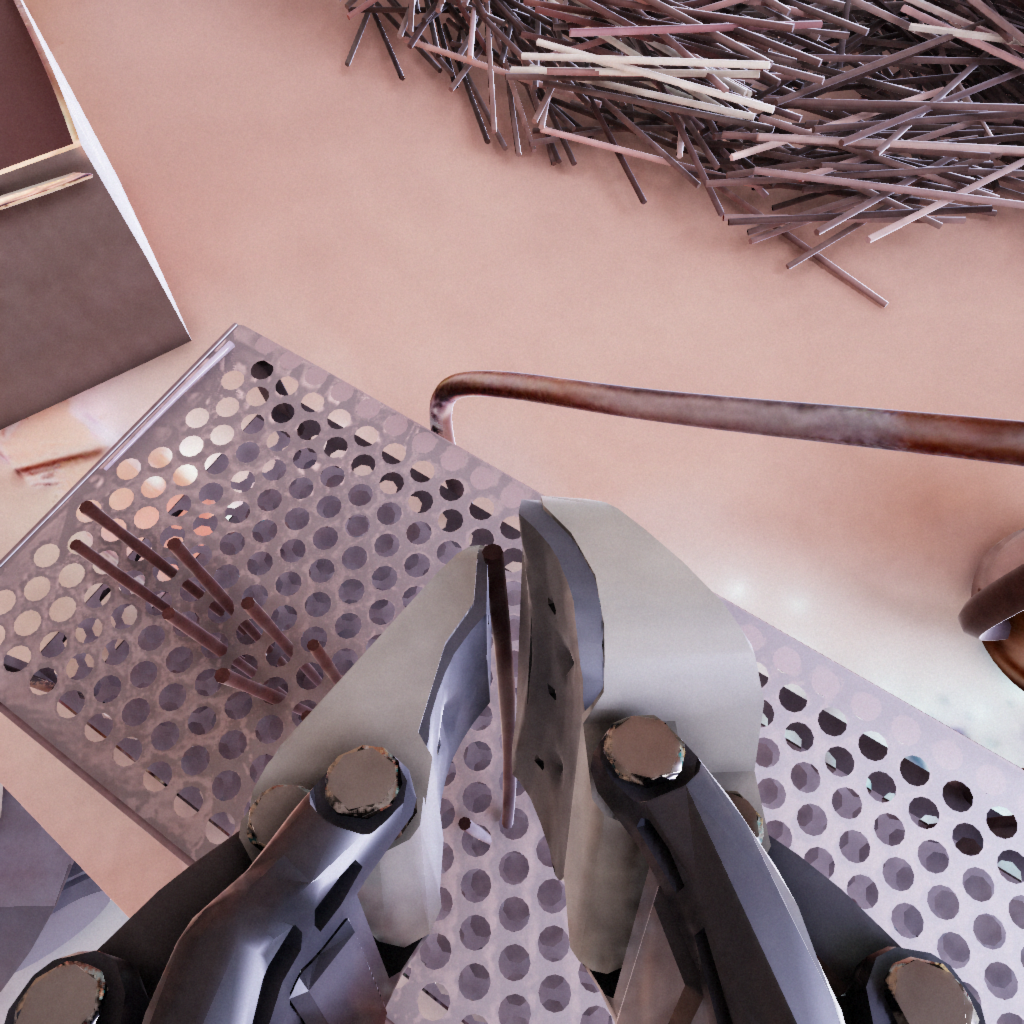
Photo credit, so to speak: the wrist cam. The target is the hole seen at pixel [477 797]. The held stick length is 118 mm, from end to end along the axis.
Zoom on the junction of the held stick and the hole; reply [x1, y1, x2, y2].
[430, 740, 580, 890]
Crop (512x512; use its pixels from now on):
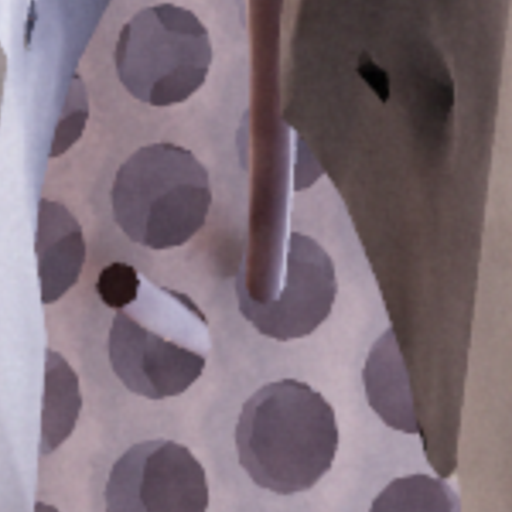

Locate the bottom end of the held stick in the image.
[265, 285]

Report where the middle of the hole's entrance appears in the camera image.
[161, 195]

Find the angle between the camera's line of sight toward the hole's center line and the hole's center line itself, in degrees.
6

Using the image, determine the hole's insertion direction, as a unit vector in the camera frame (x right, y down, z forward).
[0.02, 0.42, 0.91]

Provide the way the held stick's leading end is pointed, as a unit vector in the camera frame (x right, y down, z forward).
[0.01, 0.65, 0.76]

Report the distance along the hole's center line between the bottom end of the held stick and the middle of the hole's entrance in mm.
Hard to tell when looking along the axis: roughly 0 to 8 mm. A look from the side would settle it.

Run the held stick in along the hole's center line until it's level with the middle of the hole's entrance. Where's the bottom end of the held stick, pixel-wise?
[266, 287]

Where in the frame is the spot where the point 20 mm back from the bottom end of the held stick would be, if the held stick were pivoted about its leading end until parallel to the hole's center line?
[257, 271]

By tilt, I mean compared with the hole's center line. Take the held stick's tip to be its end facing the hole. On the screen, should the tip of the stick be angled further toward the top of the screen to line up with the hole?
Yes

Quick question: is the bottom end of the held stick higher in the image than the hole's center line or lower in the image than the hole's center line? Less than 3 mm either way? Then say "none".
lower

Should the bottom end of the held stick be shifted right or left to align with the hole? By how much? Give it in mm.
8.5 mm left

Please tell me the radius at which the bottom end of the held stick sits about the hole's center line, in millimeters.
10.9
